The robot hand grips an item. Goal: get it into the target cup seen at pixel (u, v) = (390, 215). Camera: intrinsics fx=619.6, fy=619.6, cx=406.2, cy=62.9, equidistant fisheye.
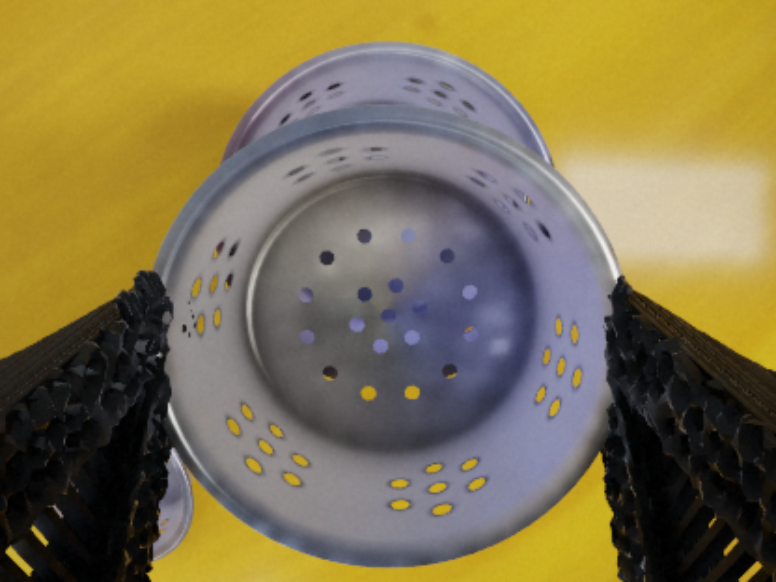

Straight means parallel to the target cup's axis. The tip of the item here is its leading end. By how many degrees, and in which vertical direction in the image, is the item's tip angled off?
2° down
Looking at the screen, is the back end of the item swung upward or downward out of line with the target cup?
upward
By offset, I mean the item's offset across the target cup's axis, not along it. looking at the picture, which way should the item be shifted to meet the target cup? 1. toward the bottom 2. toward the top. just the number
2
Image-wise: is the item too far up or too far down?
Too far down
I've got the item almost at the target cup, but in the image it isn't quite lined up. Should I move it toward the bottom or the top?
top
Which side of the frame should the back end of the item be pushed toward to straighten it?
Right
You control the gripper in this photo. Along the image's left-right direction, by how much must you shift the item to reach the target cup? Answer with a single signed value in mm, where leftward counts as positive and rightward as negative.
-0.7 mm
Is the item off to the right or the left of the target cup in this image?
The left
